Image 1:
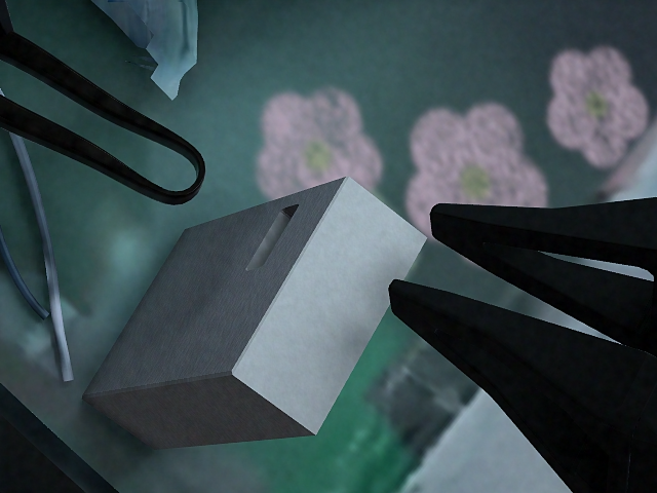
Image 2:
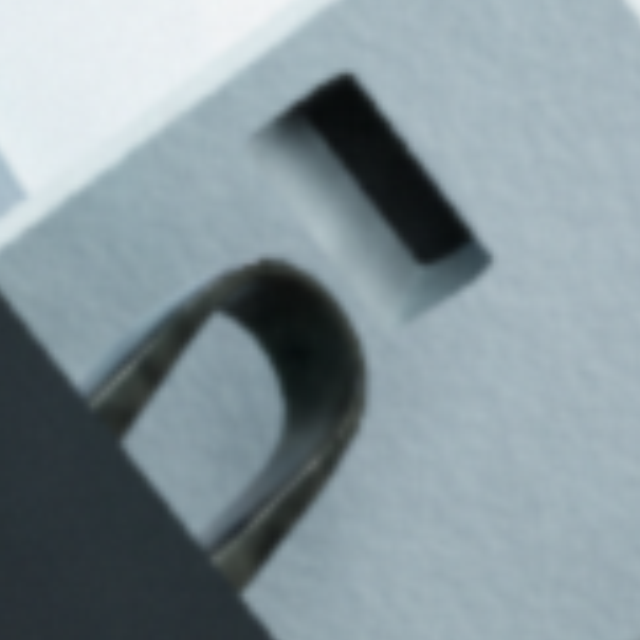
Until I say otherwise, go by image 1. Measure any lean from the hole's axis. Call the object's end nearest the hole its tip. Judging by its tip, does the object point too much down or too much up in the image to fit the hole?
up
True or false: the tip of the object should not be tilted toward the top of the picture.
True
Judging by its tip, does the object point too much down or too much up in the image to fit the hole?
up
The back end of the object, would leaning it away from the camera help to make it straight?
No
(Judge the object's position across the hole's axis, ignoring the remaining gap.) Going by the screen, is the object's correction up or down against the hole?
The correction is up on the screen.
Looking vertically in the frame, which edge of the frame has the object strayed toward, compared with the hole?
The bottom edge
